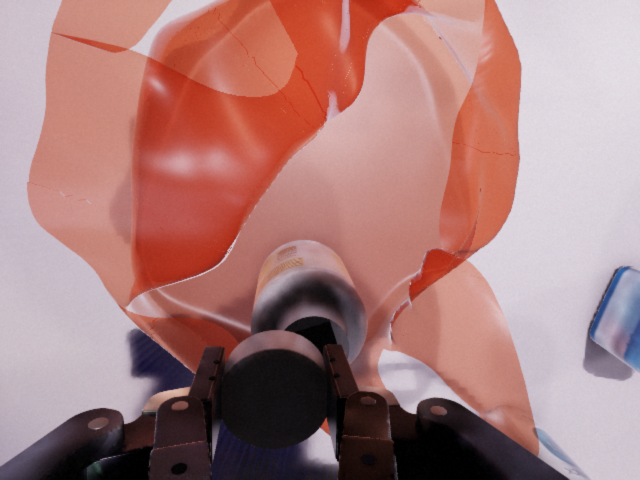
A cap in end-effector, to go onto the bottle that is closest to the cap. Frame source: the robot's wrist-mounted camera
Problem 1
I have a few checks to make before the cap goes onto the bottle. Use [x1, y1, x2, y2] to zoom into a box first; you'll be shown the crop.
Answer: [180, 260, 400, 480]
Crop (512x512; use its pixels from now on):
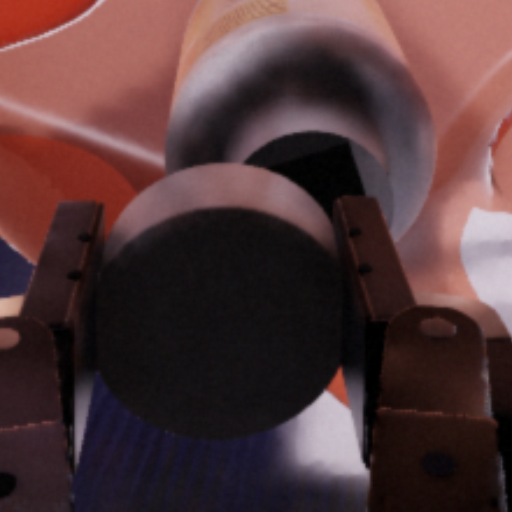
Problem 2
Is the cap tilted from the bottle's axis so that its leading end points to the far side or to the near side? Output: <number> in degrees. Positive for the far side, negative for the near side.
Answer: 0
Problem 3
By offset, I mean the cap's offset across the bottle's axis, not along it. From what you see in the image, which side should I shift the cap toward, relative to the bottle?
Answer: The right
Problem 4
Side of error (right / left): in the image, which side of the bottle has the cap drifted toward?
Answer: Left
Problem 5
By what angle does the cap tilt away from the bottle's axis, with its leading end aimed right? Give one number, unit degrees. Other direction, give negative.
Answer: -1
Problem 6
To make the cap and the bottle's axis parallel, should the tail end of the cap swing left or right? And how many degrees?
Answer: Left, 1°
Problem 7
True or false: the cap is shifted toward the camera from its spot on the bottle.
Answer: False
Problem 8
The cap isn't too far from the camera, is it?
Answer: Yes, it is.
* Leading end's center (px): (222, 275)
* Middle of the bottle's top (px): (309, 210)
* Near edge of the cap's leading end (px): (216, 163)
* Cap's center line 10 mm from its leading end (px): (222, 310)
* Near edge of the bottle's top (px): (307, 130)
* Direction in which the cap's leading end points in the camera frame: [-0.09, -0.22, 0.97]
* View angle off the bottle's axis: 27°
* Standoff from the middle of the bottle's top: 1.8 cm
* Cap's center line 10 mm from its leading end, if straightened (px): (221, 310)
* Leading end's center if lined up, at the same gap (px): (317, 262)
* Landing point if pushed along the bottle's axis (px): (224, 221)
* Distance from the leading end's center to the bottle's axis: 1.5 cm
